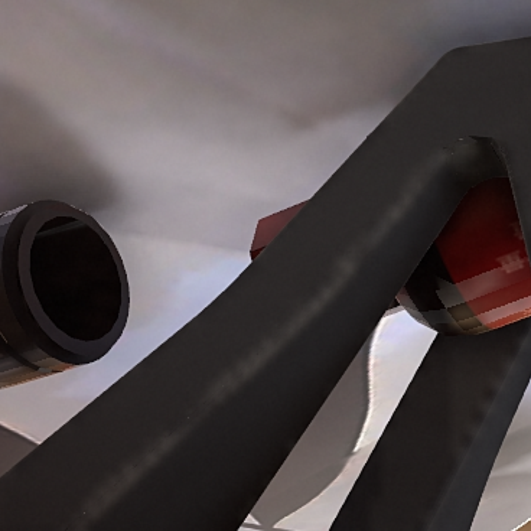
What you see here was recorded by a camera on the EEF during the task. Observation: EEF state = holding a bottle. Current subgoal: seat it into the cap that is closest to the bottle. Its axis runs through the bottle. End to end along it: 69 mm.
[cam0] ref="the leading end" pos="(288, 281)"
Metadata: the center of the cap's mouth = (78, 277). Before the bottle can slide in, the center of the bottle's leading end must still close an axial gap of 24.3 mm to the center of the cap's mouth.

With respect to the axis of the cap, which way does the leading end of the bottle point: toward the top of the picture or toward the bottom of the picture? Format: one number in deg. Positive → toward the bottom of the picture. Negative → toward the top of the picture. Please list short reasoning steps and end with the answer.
Leading end at (288, 281)
20 mm back along its center line: (450, 217)
If it were straight, that would be at (456, 231)
The difference has a component of 15.0 px toward the top of the picture
At about 9.31 px/mm, that's 15.0 / 9.31 = 1.6 mm
Its back end leans asin(1.6 / 20) = 5° that way, so its leading end points toward the bottom of the picture
So: +5

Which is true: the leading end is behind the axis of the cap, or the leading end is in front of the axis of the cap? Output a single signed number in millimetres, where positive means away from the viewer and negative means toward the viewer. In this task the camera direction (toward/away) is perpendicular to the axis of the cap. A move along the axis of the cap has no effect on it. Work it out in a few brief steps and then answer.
Leading end at (288, 281), cap at (78, 277)
Gap along the axis ≈ 24.3 mm
Pushed straight in, it lands at (99, 338)
Its miss has a component of 2.8 px away from the viewer
Scale that way ≈ 5.66 px/mm
Offset = 2.8 / 5.66 = 0.5 mm
So: +0.5

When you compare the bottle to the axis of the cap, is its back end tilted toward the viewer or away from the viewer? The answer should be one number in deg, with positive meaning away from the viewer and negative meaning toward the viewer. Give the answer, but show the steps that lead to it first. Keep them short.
Leading end at (288, 281)
20 mm back along its center line: (450, 217)
If it were straight, that would be at (456, 231)
The difference has a component of 0.7 px toward the viewer
At about 1.75 px/mm, that's 0.7 / 1.75 = 0.4 mm
Its back end leans asin(0.4 / 20) = 1° that way, so its leading end points away from the viewer
So: -1

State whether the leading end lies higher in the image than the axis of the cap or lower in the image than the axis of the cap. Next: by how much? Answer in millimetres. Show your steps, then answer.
Leading end at (288, 281), cap at (78, 277)
Gap along the axis ≈ 24.3 mm
Pushed straight in, it lands at (99, 338)
Its miss has a component of 64.4 px toward the bottom of the picture
Scale that way ≈ 8.56 px/mm
Offset = 64.4 / 8.56 = 7.5 mm
So: 7.5 mm lower

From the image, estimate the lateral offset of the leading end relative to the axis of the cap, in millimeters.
7.5
